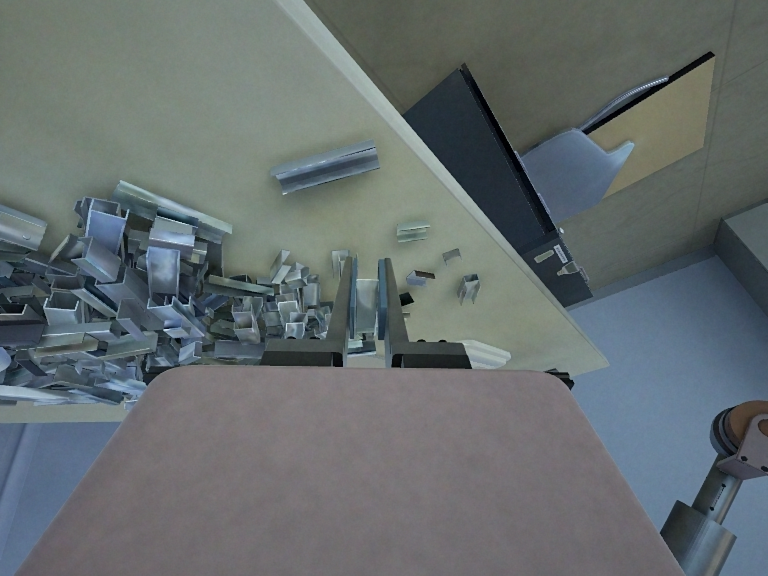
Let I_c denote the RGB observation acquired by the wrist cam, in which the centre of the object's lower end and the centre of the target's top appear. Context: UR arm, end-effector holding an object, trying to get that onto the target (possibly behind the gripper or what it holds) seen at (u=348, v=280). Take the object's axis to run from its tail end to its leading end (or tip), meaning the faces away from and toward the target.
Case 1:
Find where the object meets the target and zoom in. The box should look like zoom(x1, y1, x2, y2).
zoom(240, 150, 440, 350)
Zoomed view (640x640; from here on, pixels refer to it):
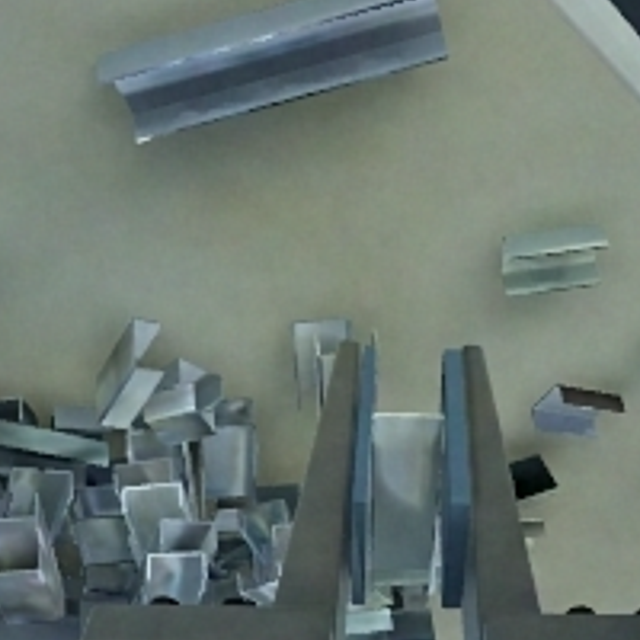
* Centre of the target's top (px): (348, 417)
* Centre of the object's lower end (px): (405, 498)
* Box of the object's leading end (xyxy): [371, 412, 447, 567]
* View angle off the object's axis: 56°
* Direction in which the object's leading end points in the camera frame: [-0.01, -0.80, 0.60]
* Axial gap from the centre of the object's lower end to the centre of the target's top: 0.0344 m
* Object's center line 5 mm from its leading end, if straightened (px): (409, 522)
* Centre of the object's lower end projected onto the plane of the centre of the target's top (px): (379, 345)
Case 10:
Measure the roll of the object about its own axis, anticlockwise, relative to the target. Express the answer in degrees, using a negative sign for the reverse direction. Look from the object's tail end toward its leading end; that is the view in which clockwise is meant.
1
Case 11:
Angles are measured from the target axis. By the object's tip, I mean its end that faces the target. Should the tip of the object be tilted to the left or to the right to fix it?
The tip should be tilted to the left.
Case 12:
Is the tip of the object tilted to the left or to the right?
The tip is tilted to the right.
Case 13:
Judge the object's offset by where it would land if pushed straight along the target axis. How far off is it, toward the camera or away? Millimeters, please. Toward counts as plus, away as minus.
+25.8 mm
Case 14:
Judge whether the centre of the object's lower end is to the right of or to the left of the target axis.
Right
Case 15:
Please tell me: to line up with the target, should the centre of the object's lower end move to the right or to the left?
Left
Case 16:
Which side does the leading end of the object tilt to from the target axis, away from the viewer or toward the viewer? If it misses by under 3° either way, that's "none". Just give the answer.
Away
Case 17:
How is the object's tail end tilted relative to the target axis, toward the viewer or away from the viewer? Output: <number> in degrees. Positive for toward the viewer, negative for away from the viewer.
8
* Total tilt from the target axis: 12°
